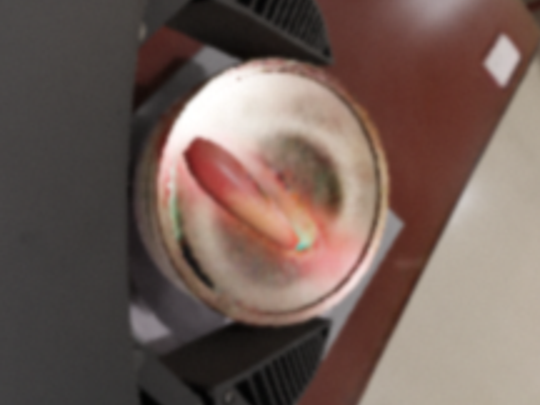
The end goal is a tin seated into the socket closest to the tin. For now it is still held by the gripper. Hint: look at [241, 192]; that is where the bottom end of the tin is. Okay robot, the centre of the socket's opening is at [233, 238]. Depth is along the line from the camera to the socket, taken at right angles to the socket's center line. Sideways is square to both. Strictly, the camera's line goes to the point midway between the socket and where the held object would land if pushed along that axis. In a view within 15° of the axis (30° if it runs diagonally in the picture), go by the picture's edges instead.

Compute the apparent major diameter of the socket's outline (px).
225 px
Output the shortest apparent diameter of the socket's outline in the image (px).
200 px
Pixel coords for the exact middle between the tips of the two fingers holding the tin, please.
[315, 190]
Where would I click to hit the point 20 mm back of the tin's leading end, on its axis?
[266, 192]
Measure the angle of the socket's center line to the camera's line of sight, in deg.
22°
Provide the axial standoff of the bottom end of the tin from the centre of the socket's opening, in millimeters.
9 mm
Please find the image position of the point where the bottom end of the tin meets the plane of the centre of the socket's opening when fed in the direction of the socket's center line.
[232, 196]
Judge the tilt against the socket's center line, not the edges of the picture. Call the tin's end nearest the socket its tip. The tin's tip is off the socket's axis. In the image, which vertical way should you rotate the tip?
Down
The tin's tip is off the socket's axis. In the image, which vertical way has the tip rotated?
Up
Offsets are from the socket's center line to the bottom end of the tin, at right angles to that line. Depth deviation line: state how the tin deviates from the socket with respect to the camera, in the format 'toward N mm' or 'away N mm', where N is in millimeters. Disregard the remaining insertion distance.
away 6 mm
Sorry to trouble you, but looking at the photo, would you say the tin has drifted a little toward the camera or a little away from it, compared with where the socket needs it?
away
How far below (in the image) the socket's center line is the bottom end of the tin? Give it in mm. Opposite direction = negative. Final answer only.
-14
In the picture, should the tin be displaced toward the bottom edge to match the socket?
Yes
